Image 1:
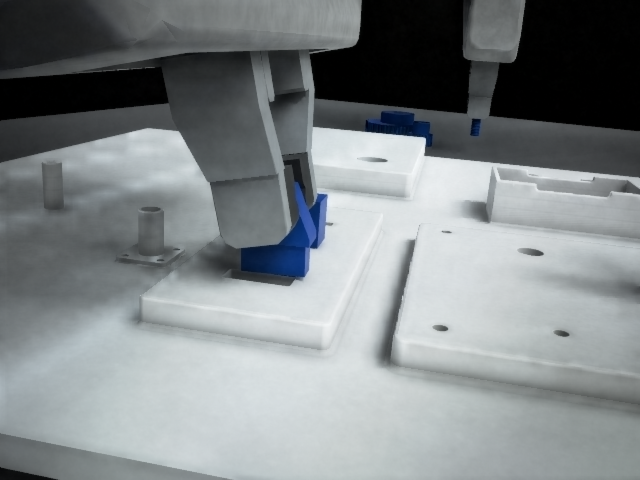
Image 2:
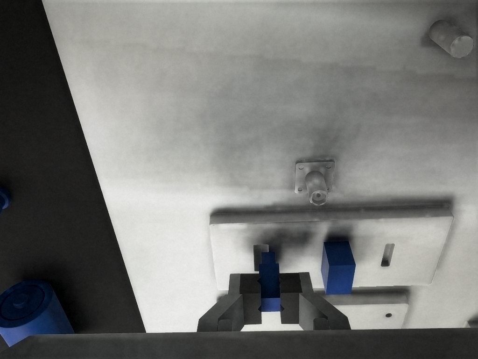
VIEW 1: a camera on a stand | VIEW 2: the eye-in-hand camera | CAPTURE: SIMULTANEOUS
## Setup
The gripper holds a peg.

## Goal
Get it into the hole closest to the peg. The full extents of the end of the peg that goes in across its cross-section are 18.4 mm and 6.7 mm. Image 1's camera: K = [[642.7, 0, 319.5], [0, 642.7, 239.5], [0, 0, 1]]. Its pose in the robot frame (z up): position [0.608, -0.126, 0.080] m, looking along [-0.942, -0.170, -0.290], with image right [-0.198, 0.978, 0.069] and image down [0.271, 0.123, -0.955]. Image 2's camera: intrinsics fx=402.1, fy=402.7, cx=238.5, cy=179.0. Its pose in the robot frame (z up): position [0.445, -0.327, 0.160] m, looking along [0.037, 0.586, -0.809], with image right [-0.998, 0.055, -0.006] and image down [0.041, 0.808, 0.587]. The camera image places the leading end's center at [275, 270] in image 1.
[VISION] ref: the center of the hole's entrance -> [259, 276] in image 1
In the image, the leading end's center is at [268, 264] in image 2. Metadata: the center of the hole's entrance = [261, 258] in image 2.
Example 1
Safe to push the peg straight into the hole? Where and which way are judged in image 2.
Not yet. Shift the peg 4 mm left and 4 mm toward the camera. Then push it straight in.
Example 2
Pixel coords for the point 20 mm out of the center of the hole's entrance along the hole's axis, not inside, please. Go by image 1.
[262, 208]
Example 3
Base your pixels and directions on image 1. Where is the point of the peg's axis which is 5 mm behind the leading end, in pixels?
[275, 253]
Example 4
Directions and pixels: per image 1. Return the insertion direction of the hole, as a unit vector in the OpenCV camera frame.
[-0.07, 0.95, 0.29]
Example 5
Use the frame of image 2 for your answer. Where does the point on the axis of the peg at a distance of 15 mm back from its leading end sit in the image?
[269, 287]
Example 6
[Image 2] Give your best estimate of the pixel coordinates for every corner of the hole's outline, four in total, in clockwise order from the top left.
[253, 245], [268, 244], [268, 270], [254, 271]
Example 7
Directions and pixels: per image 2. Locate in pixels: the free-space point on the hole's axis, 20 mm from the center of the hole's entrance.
[262, 289]
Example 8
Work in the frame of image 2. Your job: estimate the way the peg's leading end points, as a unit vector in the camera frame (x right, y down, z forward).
[0.02, -0.56, 0.82]
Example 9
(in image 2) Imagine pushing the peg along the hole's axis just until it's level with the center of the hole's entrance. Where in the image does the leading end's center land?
[268, 263]
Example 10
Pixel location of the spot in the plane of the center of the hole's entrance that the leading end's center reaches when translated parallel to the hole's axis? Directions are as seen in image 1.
[275, 274]
